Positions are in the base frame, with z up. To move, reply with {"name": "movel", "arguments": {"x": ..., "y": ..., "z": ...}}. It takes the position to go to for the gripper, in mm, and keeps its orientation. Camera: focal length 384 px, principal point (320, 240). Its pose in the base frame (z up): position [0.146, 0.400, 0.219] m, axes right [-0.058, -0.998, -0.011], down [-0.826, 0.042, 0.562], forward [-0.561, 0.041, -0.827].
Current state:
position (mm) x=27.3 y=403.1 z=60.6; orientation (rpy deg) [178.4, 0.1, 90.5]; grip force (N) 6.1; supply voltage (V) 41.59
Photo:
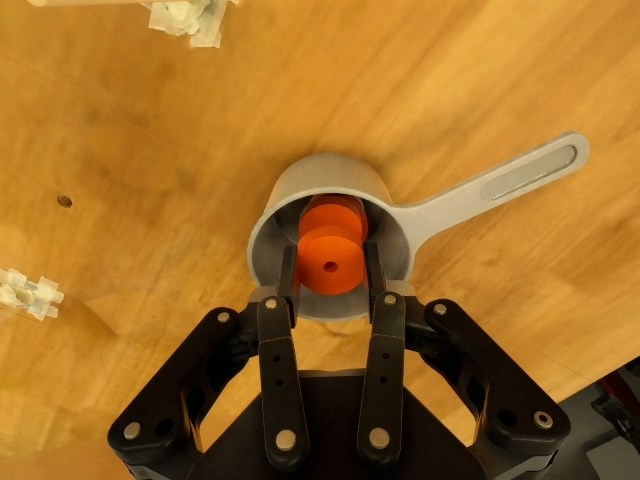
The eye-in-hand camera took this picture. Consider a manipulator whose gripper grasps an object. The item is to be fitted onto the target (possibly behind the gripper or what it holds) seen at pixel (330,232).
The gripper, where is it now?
x=27.3 y=403.1 z=60.6
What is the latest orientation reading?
[178.4, 0.1, 90.5]
